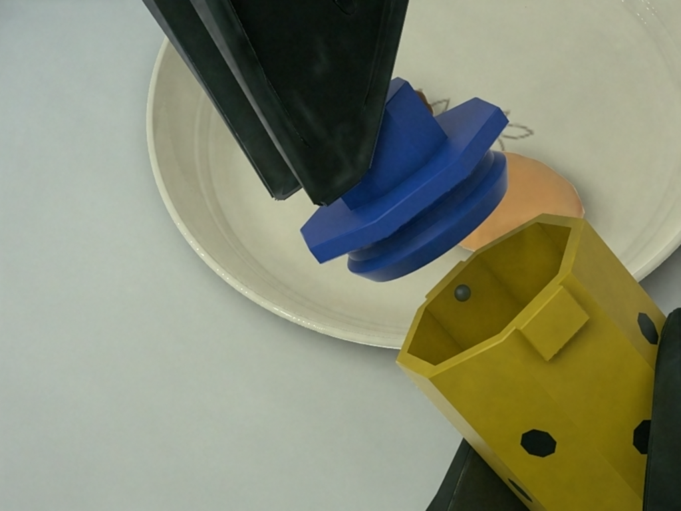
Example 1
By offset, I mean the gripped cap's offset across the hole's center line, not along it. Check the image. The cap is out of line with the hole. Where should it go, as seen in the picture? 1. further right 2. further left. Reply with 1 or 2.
2
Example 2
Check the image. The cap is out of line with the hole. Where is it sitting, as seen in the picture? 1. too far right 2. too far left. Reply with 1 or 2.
1
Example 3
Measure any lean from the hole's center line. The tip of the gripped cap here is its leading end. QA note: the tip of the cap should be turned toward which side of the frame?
Right
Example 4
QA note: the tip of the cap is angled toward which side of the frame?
Left
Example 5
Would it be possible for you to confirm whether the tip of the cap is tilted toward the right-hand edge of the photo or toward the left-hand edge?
It is tilted toward the left-hand edge.
